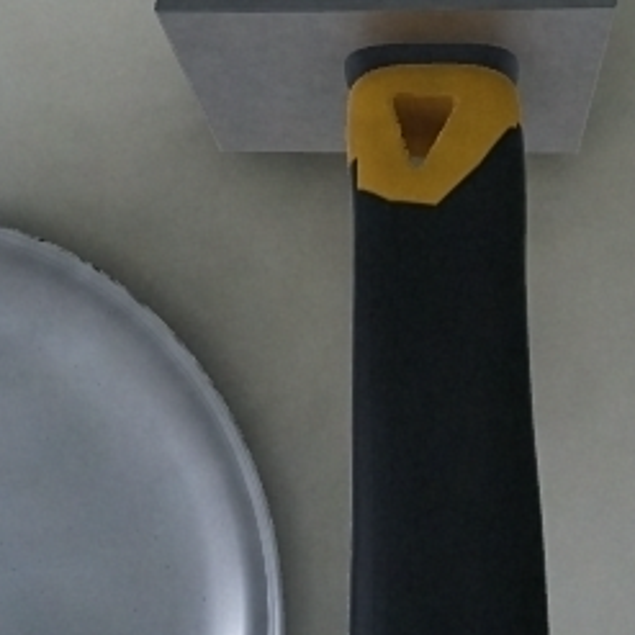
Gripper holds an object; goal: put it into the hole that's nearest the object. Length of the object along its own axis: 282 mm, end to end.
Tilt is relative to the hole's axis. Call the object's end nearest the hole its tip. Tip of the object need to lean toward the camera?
Yes
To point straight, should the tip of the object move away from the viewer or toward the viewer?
toward
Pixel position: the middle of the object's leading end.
(432, 85)
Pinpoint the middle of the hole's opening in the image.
(431, 76)
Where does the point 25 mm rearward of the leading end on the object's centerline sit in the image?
(433, 190)
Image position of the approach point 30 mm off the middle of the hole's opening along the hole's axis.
(430, 208)
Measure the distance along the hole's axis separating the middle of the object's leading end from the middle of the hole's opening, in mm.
2
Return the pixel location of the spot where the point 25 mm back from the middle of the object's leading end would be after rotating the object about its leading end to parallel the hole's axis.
(431, 195)
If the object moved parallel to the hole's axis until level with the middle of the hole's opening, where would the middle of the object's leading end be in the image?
(432, 76)
